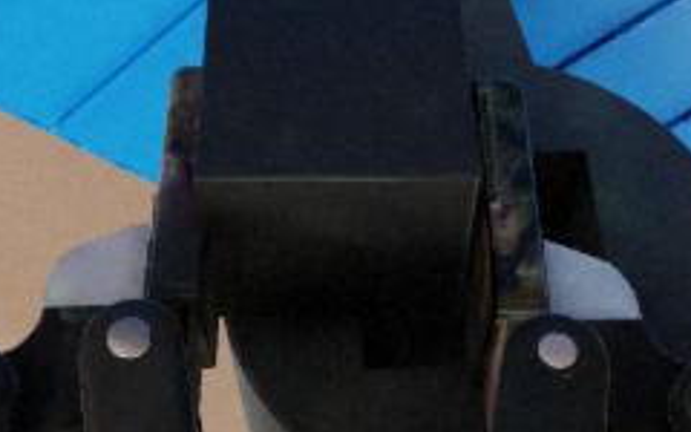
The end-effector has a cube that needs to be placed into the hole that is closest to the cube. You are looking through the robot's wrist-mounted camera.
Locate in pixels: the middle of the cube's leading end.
[335, 217]

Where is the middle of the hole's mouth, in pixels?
[481, 252]

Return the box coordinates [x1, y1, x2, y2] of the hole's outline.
[355, 150, 626, 368]

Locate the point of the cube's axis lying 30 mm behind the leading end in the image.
[334, 94]

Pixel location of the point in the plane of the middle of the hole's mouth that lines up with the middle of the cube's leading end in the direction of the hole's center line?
[335, 224]

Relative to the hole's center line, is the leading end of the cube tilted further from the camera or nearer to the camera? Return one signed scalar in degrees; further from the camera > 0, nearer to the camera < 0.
0

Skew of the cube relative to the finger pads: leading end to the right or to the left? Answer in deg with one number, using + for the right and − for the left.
0

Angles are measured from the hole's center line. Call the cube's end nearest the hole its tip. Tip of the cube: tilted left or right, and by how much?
Left by 2°

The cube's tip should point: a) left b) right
b

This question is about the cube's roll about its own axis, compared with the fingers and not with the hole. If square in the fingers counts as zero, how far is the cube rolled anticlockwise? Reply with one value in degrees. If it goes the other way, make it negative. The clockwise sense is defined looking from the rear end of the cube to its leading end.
1

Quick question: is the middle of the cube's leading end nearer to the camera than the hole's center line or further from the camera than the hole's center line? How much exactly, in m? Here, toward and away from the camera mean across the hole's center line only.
further, 0.0039 m

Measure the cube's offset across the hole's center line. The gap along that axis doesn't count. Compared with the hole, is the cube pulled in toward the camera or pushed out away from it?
Pushed out
